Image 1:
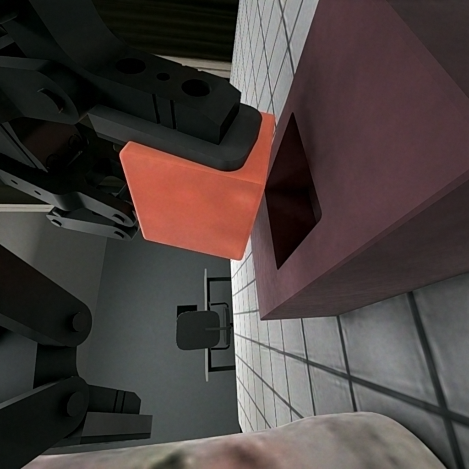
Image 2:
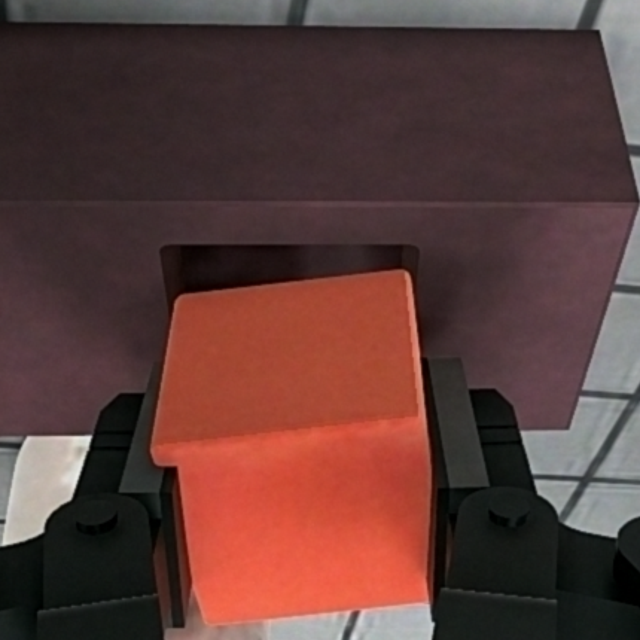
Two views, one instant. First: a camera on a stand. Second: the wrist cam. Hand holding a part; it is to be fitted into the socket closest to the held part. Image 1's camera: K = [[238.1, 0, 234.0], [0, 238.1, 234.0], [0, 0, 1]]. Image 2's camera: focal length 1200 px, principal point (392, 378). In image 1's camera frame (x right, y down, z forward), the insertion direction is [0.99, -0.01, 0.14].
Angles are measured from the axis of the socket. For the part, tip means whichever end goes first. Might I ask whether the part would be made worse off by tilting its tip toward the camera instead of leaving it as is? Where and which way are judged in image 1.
Yes
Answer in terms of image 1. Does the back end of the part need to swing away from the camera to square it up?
No
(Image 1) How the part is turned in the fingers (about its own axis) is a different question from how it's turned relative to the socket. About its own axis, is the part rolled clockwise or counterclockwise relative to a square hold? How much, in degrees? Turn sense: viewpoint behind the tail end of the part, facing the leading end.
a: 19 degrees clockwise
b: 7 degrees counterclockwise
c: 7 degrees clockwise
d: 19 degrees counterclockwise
b
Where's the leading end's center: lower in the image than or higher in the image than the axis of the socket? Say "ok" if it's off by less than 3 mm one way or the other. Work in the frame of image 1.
ok
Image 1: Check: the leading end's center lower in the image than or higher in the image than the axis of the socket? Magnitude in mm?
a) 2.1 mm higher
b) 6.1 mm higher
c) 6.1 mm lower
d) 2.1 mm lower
a
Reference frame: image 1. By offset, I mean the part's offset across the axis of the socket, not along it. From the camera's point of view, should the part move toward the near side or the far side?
Toward the far side.
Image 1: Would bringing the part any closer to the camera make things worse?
Yes
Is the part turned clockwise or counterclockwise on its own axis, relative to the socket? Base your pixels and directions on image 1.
Counterclockwise
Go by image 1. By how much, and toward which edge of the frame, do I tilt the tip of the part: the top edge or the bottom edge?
12° toward the top edge
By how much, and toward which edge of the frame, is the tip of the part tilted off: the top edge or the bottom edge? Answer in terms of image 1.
12° toward the bottom edge
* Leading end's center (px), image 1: (258, 191)
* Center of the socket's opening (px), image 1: (284, 198)
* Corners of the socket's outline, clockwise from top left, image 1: (292, 109), (323, 216), (277, 271), (264, 188)
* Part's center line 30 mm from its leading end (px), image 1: (170, 171)
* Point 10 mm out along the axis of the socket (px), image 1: (255, 197)
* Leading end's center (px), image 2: (309, 371)
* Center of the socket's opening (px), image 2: (292, 326)
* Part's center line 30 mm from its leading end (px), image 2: (307, 505)
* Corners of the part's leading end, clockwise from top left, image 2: (173, 291), (409, 264), (430, 443), (220, 466)
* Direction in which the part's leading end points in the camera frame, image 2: [-0.05, -0.62, 0.78]
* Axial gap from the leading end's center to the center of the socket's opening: 9.6 mm
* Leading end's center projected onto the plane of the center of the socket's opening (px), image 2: (308, 324)
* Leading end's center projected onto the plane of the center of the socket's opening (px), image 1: (286, 192)
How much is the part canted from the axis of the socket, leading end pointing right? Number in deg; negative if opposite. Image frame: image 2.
+1
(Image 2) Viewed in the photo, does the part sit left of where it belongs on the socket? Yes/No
No
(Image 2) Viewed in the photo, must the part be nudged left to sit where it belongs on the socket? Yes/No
Yes
